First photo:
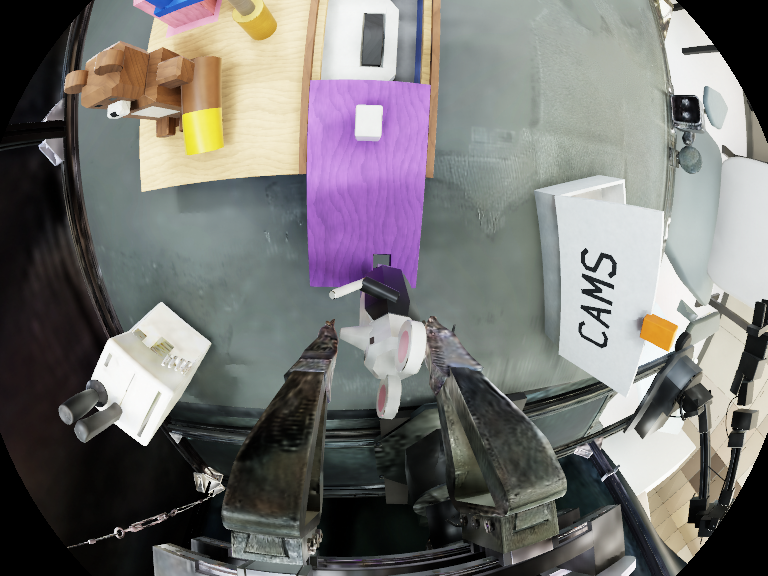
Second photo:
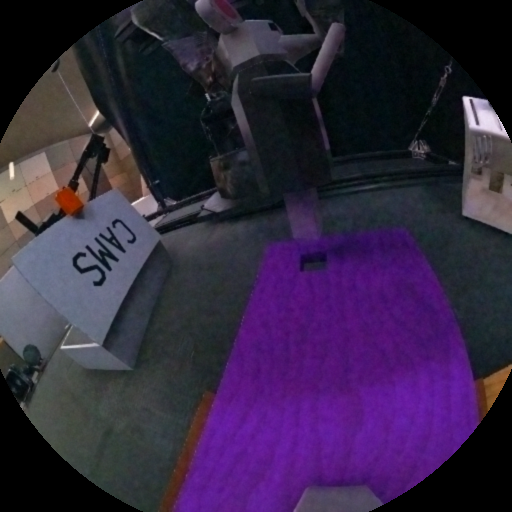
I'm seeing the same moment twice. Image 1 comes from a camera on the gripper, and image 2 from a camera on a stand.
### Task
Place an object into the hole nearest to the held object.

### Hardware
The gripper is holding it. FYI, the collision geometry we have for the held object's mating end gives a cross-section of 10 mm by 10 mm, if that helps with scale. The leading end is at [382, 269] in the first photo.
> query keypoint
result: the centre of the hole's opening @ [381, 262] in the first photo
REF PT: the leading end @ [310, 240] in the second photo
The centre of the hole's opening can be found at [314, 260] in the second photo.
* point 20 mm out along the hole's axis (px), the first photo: [383, 273]
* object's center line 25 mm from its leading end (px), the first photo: [385, 288]
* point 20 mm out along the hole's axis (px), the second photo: [306, 218]
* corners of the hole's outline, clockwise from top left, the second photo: [301, 253], [327, 250], [328, 268], [299, 270]
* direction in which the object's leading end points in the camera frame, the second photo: [0.29, 0.82, 0.49]
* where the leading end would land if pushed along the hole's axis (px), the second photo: [313, 258]
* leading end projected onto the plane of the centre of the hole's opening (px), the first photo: [381, 265]
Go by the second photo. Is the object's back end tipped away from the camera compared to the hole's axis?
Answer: yes
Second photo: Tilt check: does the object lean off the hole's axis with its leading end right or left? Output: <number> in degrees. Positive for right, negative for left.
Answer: -0.6
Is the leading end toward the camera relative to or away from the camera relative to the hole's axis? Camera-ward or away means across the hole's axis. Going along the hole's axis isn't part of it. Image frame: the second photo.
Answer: away
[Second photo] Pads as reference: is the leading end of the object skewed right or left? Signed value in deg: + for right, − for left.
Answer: -1.4
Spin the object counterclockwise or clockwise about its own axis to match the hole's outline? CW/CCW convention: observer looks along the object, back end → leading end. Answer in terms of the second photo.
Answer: counterclockwise
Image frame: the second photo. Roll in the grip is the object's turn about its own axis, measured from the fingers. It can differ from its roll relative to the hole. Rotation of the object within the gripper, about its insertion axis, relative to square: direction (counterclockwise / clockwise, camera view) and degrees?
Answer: clockwise, 12.3°
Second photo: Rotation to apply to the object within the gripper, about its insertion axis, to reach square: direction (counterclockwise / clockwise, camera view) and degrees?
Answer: counterclockwise, 12.3°
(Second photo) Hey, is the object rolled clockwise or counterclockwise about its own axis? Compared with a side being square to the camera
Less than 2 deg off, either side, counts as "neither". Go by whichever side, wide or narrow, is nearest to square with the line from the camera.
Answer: clockwise
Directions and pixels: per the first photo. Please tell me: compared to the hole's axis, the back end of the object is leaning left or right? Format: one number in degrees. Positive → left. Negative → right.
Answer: 1.0
